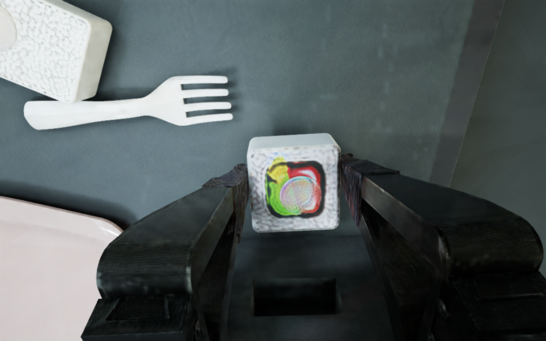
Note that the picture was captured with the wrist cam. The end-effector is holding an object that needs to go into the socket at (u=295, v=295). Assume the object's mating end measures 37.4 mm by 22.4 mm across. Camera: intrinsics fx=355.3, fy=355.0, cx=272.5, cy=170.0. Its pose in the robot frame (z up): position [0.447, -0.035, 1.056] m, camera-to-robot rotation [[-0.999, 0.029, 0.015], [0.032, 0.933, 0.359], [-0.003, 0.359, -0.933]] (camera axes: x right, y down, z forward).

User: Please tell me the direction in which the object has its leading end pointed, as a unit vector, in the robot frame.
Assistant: [-0.01, 1.00, 0.05]

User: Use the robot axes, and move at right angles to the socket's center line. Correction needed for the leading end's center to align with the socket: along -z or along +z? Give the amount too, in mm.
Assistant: +z, 18.2 mm

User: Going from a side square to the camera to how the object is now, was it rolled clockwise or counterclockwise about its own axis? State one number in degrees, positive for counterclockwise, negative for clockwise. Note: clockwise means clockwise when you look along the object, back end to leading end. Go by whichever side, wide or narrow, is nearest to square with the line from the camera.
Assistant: 3

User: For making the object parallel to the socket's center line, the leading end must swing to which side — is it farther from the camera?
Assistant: Yes

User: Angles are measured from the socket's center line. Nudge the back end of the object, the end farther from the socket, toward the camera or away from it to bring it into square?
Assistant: Toward the camera

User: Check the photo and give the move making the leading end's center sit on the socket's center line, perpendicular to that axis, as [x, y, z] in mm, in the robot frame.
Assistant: [0.8, 0.0, 18.2]

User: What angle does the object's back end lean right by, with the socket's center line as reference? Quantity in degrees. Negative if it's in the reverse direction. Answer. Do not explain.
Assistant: -1

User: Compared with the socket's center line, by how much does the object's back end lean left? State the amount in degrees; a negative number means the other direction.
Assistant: 1

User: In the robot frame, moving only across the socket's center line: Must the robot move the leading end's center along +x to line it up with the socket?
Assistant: Yes

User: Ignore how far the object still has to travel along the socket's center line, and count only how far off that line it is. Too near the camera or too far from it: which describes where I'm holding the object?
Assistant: Too far from it.
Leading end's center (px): (294, 221)
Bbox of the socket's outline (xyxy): [249, 277, 345, 316]
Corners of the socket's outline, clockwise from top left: (252, 279), (335, 277), (345, 314), (249, 316)
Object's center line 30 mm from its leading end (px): (292, 158)
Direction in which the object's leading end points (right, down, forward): [0.04, 0.95, 0.31]
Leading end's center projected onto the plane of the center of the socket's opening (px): (295, 269)
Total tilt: 3 deg
